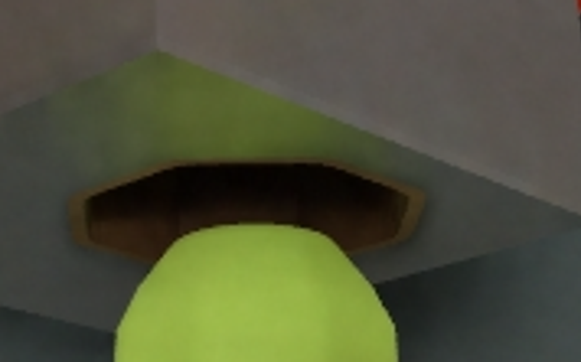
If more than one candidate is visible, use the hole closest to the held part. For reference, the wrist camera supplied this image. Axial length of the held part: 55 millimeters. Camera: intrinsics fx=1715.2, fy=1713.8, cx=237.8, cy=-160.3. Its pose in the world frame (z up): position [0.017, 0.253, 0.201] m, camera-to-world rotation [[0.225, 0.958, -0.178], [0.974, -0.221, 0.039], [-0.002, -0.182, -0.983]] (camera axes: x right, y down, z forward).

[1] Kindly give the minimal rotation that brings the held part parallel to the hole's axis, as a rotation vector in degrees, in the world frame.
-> [0, 0, 1]
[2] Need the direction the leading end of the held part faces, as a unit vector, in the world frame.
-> [-0.92, 0.20, -0.34]
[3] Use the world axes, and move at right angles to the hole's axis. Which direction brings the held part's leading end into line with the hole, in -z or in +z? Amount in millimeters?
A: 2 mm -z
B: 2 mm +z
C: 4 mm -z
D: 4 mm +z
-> B
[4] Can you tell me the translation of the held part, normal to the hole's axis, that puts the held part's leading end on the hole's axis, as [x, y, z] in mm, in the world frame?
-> [-0.7, -0.4, 1.7]
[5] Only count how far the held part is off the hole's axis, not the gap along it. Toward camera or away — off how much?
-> 2 mm away from the camera.
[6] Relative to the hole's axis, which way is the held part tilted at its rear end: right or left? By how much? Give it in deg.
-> left, 1°
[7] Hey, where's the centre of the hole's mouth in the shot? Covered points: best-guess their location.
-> (245, 218)
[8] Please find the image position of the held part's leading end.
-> (253, 247)
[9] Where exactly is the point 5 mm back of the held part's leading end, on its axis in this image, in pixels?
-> (254, 322)
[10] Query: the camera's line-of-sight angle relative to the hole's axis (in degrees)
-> 72°
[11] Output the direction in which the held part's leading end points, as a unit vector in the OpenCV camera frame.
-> [-0.01, -0.86, 0.51]
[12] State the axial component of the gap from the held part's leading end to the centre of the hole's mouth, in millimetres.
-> 1 mm
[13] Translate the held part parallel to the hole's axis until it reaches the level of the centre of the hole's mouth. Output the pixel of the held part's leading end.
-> (252, 227)
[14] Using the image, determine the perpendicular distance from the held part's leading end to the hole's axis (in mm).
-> 2 mm
